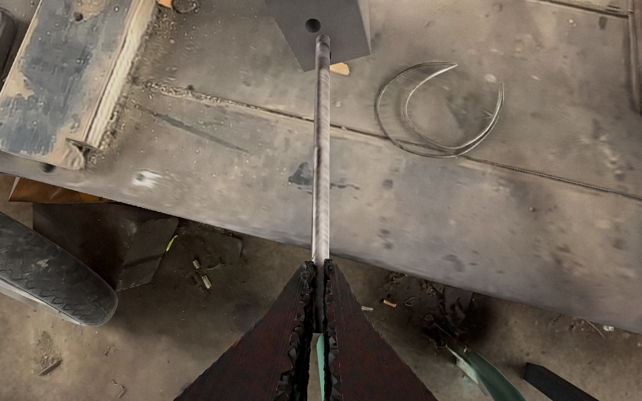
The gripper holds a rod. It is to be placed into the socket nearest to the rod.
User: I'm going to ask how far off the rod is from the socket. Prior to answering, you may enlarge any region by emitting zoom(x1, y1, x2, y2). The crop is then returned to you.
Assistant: zoom(280, 0, 410, 130)
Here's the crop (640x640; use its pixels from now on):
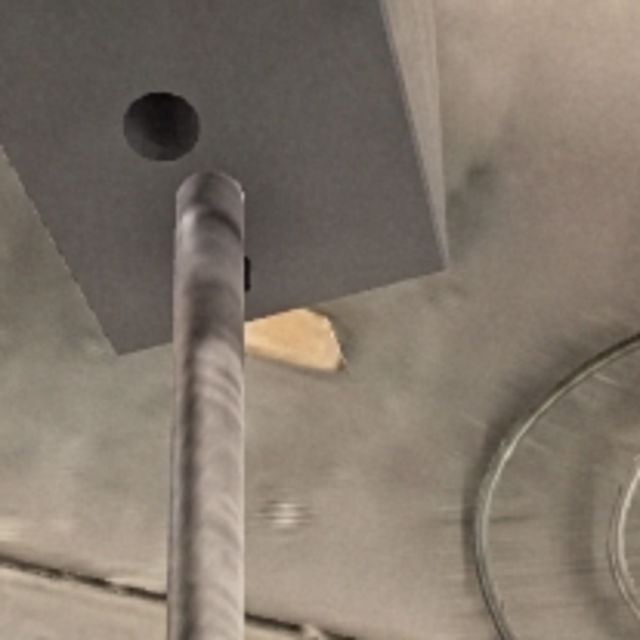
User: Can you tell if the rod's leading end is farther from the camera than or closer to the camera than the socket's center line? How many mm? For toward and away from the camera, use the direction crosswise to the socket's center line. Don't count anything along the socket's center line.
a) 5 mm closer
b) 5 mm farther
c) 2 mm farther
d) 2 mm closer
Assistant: a
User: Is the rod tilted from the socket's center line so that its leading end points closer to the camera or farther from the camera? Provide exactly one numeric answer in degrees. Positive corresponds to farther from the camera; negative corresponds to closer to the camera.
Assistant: 1
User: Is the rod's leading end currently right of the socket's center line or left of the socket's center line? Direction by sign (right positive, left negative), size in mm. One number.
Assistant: 5
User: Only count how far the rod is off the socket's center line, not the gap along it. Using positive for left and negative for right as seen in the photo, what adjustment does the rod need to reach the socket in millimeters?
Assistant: +5 mm
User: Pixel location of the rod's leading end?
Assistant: [210, 200]
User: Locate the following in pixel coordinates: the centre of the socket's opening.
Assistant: [161, 127]
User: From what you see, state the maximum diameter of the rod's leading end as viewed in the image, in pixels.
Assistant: 68 px
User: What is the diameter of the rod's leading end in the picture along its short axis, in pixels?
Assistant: 58 px
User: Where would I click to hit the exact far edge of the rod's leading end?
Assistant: [209, 230]
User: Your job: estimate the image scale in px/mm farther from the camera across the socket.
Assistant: 8.5
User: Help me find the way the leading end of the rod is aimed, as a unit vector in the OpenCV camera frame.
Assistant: [0.01, -0.94, 0.34]
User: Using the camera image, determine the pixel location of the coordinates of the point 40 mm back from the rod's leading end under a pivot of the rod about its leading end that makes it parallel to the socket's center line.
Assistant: [206, 542]
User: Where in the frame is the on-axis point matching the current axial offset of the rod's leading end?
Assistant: [158, 239]
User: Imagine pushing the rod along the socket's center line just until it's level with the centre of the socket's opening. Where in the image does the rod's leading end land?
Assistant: [211, 87]
